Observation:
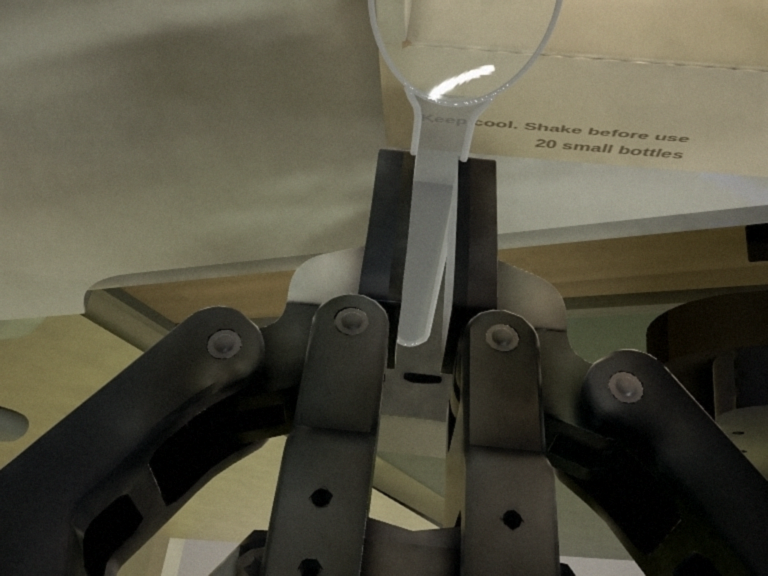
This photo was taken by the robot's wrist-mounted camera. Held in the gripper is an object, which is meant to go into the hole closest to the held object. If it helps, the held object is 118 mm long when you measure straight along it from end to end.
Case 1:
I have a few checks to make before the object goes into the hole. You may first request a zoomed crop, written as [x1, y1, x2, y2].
[320, 260, 520, 460]
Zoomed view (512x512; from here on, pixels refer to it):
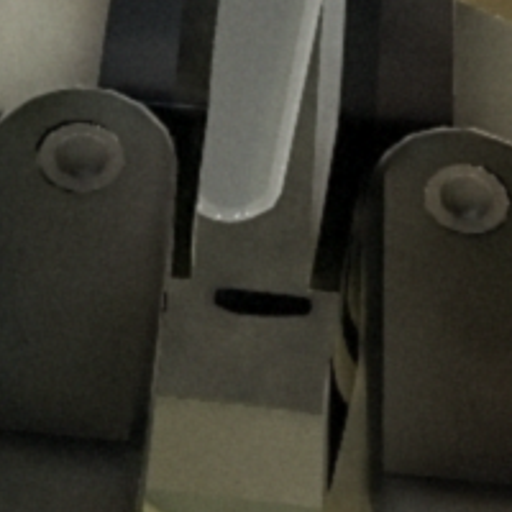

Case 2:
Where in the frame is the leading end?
(223, 214)

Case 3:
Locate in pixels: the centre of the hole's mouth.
(262, 304)

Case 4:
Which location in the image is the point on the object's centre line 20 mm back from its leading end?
(243, 99)

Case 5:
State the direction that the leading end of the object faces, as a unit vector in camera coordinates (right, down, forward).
[-0.07, 0.59, 0.80]

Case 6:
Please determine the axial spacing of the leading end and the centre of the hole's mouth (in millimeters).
32

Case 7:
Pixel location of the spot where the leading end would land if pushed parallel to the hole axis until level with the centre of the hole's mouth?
(206, 315)

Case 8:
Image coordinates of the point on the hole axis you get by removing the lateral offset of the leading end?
(286, 202)

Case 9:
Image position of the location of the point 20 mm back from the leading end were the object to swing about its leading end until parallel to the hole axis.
(237, 135)

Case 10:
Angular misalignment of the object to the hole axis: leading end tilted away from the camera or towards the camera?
towards

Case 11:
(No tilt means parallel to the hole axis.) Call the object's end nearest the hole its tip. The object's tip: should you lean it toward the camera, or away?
away

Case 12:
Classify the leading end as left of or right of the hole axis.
left

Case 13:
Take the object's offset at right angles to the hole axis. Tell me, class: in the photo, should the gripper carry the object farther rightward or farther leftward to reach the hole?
It should carry it farther rightward.

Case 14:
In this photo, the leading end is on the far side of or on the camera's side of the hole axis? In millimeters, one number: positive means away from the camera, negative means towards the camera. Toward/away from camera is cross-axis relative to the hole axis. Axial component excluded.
-3

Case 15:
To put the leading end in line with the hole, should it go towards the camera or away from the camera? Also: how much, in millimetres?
3 mm away

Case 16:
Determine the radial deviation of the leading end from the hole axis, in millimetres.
7
